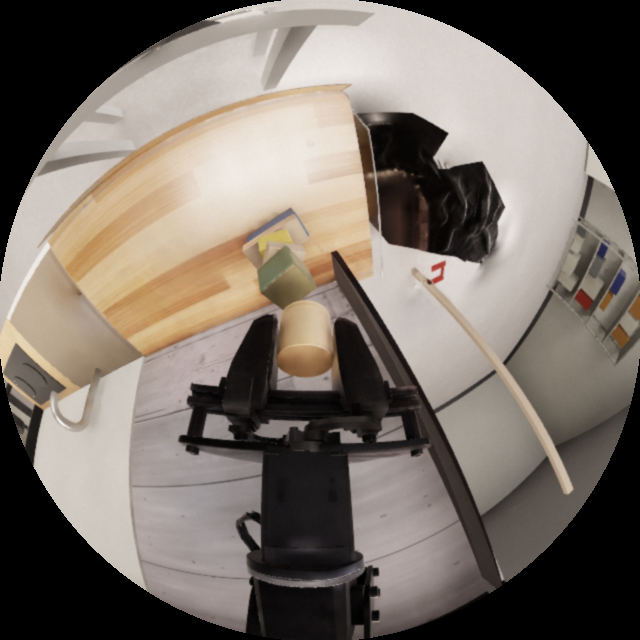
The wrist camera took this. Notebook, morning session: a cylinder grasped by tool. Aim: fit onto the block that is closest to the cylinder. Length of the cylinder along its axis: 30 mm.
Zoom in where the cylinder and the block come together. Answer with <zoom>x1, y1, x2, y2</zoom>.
<zoom>200, 250, 360, 410</zoom>
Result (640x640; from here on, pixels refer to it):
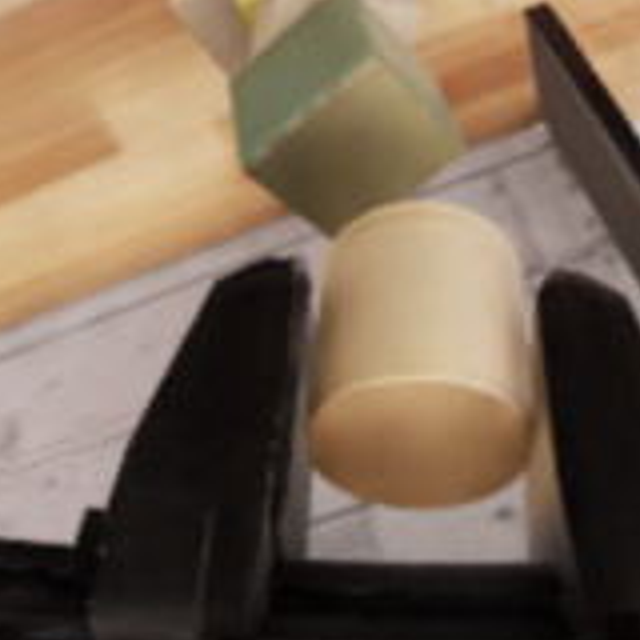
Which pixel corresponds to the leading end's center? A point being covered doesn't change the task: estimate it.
(422, 274)
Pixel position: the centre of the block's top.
(357, 159)
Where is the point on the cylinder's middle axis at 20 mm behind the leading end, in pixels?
(420, 384)
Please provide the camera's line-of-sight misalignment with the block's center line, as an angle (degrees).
37
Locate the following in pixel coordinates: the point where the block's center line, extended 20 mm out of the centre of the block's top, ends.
(383, 234)
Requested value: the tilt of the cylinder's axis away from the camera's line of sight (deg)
44
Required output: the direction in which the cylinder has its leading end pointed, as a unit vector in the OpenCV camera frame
[-0.03, -0.70, 0.71]
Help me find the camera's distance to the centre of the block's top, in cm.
15.0 cm
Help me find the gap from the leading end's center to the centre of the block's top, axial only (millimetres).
30.8
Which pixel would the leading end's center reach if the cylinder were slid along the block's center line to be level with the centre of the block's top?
(376, 153)
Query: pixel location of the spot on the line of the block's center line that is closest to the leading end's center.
(400, 282)
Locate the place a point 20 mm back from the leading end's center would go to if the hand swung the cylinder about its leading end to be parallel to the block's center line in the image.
(462, 378)
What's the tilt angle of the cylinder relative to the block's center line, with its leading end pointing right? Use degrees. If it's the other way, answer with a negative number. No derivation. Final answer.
15
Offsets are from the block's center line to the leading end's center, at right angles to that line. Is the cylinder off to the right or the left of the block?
It's off to the right.
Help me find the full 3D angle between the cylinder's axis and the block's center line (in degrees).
15
